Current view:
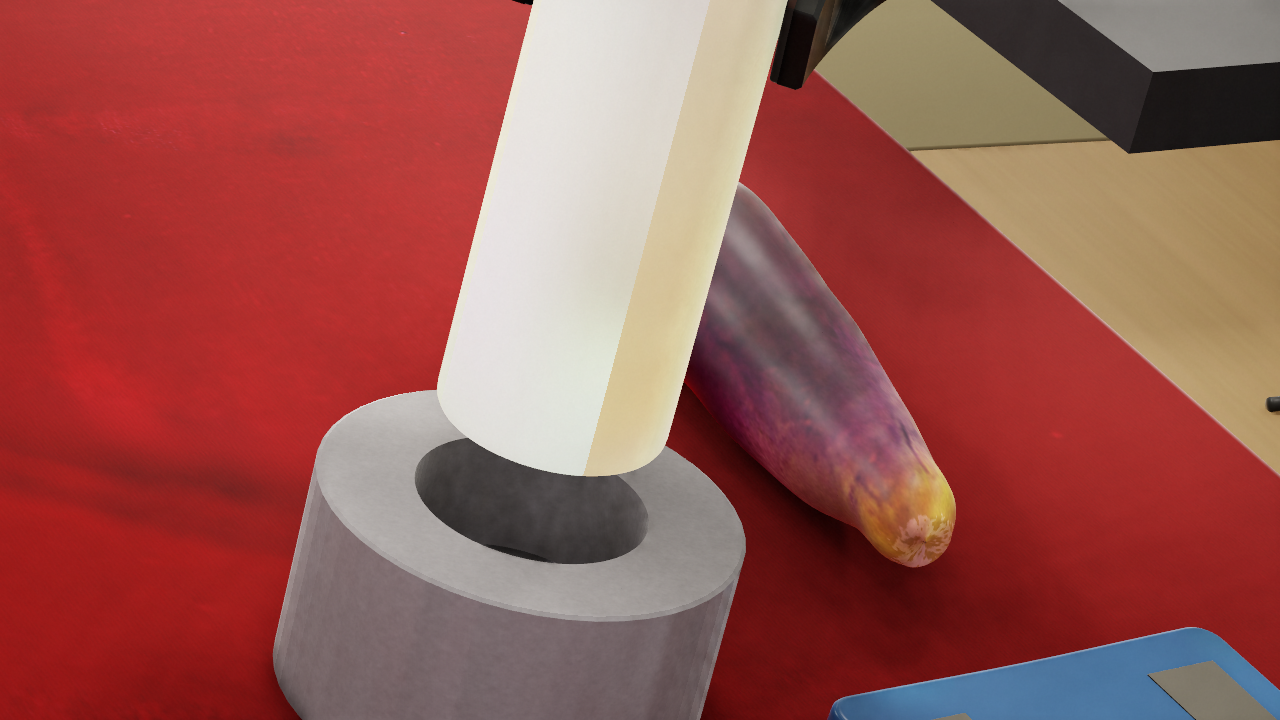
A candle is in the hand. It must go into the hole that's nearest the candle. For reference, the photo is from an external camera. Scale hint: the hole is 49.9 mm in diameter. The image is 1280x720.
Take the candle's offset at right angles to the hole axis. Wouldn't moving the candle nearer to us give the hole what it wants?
Yes

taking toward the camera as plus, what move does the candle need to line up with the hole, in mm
+3.1 mm

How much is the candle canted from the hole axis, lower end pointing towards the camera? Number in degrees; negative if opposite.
1

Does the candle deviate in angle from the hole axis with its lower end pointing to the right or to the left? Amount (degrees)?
1 deg left

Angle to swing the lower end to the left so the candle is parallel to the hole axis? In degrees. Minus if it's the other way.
-1
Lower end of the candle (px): (550, 417)
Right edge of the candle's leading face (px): (665, 447)
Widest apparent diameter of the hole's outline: 239 px
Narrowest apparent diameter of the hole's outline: 117 px
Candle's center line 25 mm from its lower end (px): (578, 311)
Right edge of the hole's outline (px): (650, 528)
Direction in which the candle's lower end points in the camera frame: [-0.23, 0.87, 0.44]
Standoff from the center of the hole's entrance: 17.7 mm
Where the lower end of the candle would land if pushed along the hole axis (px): (532, 491)
